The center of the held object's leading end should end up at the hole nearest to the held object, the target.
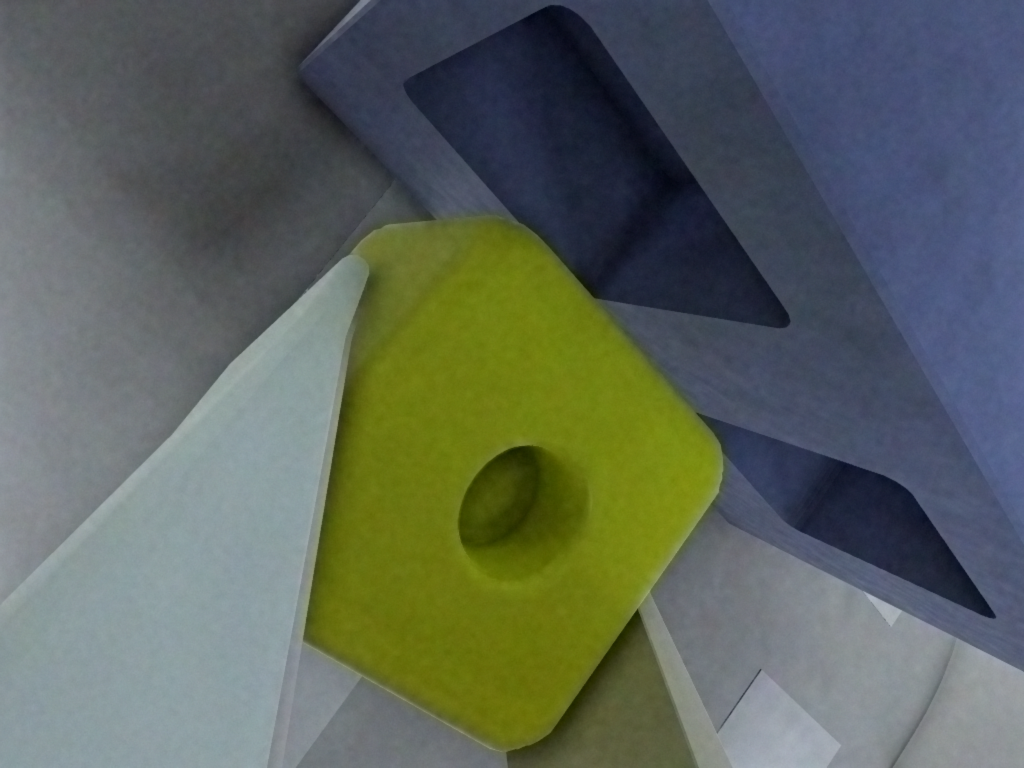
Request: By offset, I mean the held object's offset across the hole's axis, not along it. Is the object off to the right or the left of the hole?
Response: It's off to the right.
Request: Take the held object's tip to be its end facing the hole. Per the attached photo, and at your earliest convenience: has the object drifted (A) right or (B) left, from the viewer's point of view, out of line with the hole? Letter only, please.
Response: A
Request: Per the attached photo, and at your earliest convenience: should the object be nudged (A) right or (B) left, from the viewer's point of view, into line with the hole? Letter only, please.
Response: B
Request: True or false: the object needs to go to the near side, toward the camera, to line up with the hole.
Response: True
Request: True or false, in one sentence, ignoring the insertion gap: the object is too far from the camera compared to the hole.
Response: True, it is too far from the camera.
